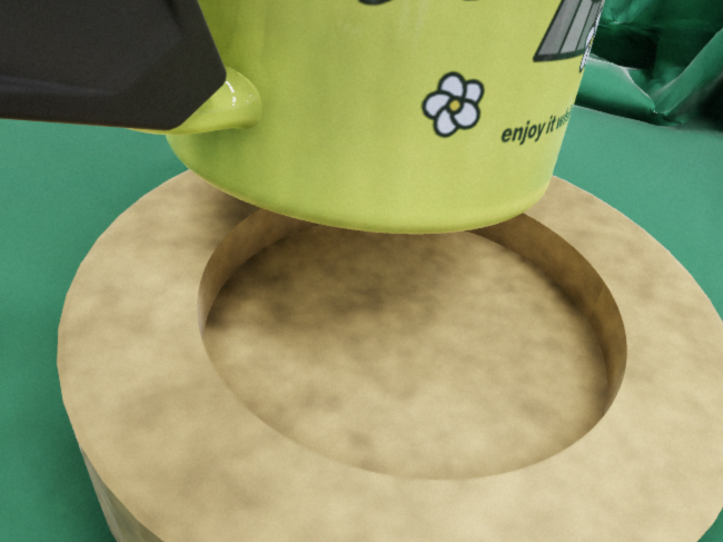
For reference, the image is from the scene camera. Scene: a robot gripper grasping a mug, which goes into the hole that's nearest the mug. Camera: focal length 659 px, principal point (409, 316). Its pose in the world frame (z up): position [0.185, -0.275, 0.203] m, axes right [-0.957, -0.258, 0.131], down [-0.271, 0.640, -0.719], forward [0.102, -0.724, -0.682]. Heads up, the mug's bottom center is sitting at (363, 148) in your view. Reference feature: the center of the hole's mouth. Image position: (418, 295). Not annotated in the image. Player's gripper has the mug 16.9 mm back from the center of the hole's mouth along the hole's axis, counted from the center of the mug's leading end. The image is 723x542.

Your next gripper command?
Tilt the mug's back end 9° to the near side, pivoting on its bottom. Move the mug 16 mm right and 28 mm to the near side. Then push it straight in.
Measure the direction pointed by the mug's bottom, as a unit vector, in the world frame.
[-0.01, 0.16, -0.99]
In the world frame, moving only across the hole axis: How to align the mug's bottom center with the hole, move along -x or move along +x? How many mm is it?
21 mm -x
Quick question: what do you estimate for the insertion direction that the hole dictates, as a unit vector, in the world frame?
[0.00, 0.00, -1.00]
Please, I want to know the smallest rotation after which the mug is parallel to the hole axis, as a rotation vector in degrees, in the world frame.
[-9, -1, 0]
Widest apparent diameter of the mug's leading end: 379 px
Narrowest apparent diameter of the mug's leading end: 140 px
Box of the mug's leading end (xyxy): [168, 89, 543, 238]
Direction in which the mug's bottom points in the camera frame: [-0.16, 0.81, 0.56]
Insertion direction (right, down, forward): [-0.13, 0.72, 0.68]
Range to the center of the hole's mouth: 14.0 cm
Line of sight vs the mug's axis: 69°
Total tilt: 9°
